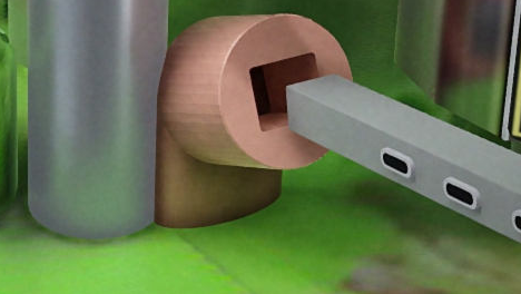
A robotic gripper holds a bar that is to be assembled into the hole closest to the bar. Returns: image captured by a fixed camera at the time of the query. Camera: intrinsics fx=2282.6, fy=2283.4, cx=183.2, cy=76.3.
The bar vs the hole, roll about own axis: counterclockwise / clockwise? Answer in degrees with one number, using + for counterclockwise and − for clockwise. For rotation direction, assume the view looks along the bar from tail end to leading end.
0

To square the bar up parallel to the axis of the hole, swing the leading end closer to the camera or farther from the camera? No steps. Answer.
farther

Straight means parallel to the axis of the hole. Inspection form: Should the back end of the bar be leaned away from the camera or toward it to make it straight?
The back end should be leaned 2° toward the camera.

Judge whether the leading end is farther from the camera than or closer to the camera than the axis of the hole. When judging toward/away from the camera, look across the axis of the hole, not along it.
farther

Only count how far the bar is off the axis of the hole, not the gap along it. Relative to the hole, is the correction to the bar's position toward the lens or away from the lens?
Toward the lens

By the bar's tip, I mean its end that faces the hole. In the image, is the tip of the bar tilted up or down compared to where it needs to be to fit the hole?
up

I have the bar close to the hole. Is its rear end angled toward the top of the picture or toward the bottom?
Bottom

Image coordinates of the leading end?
(311, 101)

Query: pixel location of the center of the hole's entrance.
(287, 91)

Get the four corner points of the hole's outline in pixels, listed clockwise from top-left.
(248, 68), (314, 51), (326, 114), (261, 132)

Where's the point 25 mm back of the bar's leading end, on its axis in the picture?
(364, 125)

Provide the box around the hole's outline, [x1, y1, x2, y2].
[248, 51, 326, 132]

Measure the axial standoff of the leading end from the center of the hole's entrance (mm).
2.2

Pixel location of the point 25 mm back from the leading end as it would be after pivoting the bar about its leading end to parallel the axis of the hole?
(363, 103)

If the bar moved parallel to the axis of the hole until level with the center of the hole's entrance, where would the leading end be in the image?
(306, 101)

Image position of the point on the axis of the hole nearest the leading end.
(292, 92)

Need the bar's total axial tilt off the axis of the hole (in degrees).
13
